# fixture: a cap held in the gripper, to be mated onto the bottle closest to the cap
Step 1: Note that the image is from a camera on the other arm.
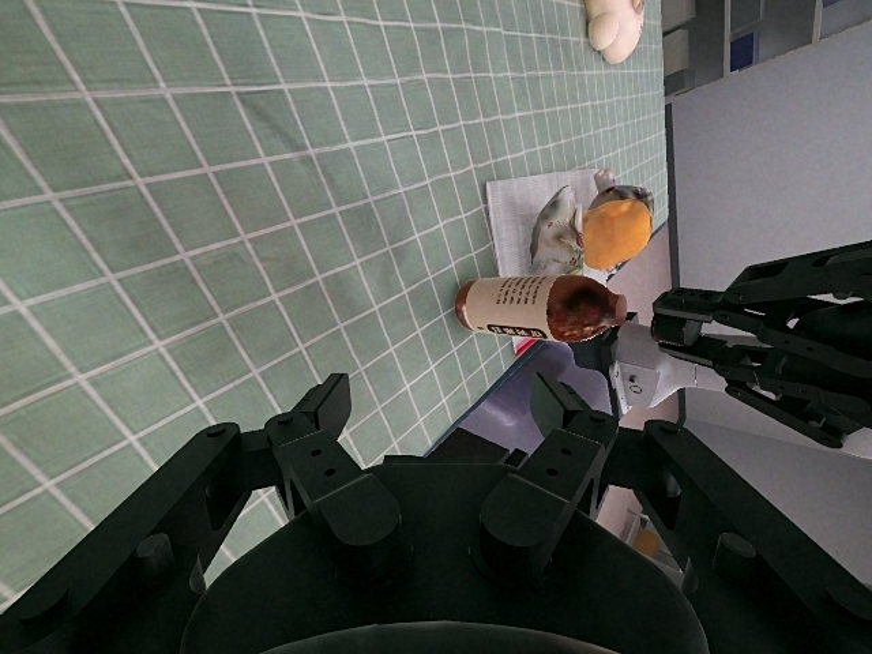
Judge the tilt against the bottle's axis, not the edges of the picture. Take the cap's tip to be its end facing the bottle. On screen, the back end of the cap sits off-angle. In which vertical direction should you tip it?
Up
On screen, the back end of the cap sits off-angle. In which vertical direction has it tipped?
Down
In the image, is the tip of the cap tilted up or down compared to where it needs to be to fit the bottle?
up
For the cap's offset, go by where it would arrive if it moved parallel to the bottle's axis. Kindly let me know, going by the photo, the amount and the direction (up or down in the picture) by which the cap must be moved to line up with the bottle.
Up, 8 mm
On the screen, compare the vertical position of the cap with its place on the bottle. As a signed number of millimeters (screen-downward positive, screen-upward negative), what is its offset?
+8 mm
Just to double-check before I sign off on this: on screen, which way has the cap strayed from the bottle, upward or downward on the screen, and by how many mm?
Downward, 8 mm
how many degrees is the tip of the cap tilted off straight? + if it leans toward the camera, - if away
-11°
